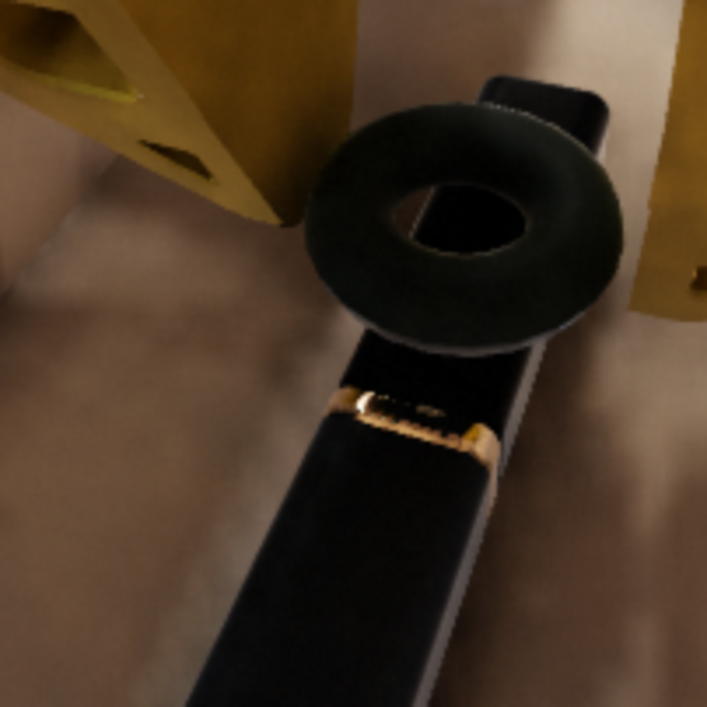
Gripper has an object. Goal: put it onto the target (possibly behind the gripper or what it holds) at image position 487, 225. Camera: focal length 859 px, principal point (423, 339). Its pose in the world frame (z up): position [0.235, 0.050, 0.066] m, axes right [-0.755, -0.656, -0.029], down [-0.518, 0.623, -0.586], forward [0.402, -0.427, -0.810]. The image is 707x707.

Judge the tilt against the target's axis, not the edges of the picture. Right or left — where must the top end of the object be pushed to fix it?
It must be pushed to the left.
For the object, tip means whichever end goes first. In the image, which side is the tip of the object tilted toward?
Left
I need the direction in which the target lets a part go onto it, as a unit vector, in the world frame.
[0.00, 0.00, -1.00]
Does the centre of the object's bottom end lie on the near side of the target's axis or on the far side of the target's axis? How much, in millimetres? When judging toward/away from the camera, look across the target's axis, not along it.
near side, 6.5 mm
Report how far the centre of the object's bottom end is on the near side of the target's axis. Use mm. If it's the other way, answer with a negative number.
6.5
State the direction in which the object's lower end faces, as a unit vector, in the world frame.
[-0.03, 0.09, -1.00]
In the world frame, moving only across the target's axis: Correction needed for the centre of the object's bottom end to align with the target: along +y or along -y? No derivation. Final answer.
-y
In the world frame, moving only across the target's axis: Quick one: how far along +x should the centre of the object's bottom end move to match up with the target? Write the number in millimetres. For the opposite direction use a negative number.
2.1
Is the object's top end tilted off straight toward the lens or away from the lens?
Away from the lens, 5 degrees.
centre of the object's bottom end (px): (460, 246)
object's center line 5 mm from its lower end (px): (463, 200)
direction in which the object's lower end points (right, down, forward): [-0.01, 0.65, 0.76]
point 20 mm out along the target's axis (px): (496, 39)
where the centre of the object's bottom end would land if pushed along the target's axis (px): (460, 278)
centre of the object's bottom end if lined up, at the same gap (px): (489, 192)
